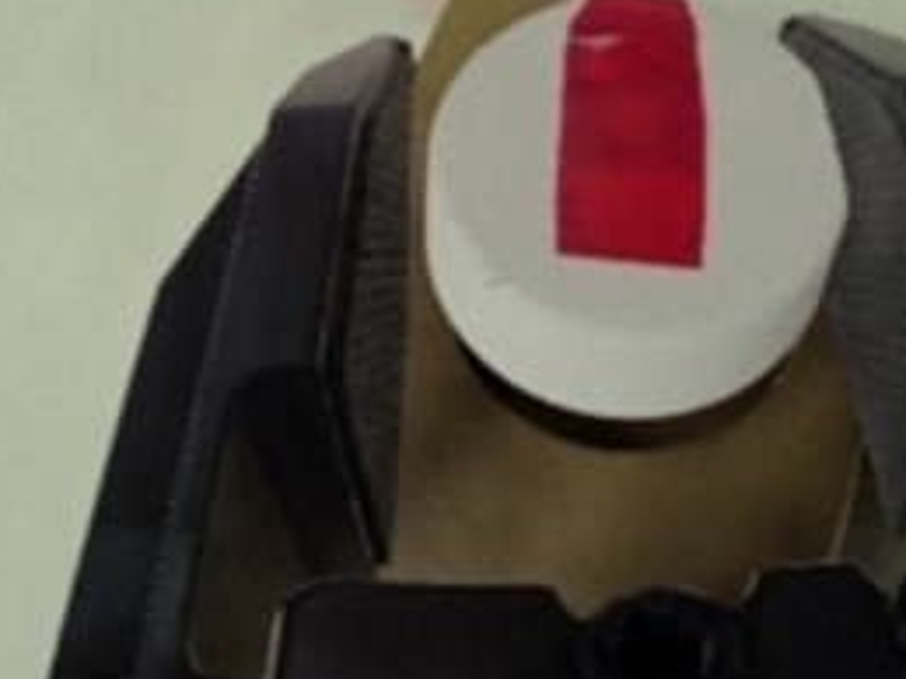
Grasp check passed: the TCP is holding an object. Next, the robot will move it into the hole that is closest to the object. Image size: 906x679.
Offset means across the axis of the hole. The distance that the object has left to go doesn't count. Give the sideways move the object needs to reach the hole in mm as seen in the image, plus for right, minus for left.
+0.8 mm
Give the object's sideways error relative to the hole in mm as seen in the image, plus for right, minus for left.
-0.8 mm
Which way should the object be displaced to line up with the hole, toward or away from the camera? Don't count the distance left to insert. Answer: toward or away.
away
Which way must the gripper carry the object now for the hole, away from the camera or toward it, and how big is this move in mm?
Away from the camera, 0.7 mm.
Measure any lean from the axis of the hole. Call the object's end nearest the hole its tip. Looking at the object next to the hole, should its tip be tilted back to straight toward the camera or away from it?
Its tip should be tilted back away from the camera.
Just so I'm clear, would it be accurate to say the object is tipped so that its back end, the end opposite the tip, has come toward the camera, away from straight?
No
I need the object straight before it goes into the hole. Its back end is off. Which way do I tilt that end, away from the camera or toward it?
Toward the camera.
